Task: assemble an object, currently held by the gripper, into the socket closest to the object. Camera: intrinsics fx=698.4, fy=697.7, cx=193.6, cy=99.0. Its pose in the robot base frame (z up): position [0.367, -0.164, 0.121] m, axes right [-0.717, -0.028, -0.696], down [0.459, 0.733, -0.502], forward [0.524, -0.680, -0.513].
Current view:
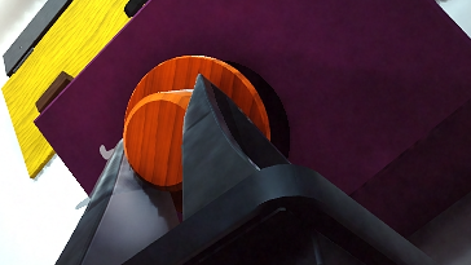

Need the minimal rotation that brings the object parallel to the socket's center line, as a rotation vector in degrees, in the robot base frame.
[-2, -3, 3]

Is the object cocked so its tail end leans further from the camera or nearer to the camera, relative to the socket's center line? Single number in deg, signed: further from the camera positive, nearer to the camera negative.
5

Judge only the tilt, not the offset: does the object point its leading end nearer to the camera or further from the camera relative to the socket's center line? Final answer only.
nearer

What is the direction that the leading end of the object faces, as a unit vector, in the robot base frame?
[0.11, -0.66, -0.74]

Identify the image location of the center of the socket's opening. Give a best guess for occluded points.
[215, 136]

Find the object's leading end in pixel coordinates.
[196, 134]

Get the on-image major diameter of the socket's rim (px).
153 px

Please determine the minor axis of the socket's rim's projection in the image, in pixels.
141 px

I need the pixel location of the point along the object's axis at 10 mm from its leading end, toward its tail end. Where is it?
[175, 139]

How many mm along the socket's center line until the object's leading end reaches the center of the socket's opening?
10.1 mm

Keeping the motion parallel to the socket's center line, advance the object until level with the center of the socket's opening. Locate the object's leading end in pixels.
[212, 130]
